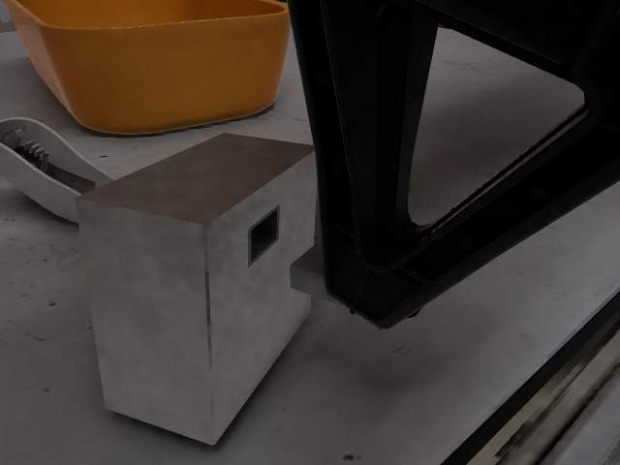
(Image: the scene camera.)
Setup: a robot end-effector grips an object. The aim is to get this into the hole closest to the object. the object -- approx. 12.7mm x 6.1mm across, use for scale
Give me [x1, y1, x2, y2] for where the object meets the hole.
[170, 180, 350, 360]
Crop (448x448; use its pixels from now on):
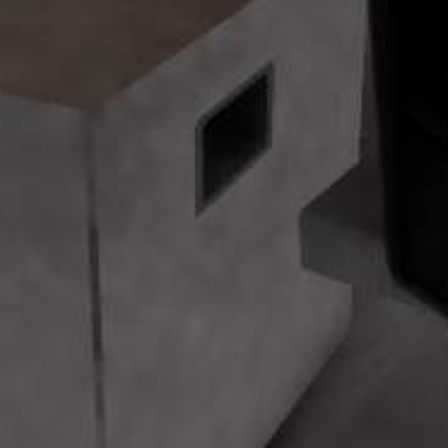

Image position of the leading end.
(336, 208)

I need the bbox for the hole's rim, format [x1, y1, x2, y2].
[202, 71, 267, 203]

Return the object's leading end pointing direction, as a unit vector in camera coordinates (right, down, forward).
[-0.85, -0.24, 0.47]

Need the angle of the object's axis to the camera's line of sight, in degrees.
62

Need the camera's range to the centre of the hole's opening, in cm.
13.9 cm

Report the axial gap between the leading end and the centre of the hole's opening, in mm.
14.4

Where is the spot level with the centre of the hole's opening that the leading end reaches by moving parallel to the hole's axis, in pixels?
(199, 178)

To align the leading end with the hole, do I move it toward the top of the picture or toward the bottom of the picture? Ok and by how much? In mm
4.9 mm up

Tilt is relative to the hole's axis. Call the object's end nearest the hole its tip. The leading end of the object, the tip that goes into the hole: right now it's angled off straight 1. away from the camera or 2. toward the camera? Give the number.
1

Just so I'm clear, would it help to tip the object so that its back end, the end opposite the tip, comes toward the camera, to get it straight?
No

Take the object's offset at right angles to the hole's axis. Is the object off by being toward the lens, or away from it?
Toward the lens, 6.8 mm.

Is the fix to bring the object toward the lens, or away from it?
Away from the lens, 6.8 mm.

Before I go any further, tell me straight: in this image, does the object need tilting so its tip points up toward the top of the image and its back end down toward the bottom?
No

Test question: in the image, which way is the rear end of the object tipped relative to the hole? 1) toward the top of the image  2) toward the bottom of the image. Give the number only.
2

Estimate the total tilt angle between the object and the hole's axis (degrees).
11
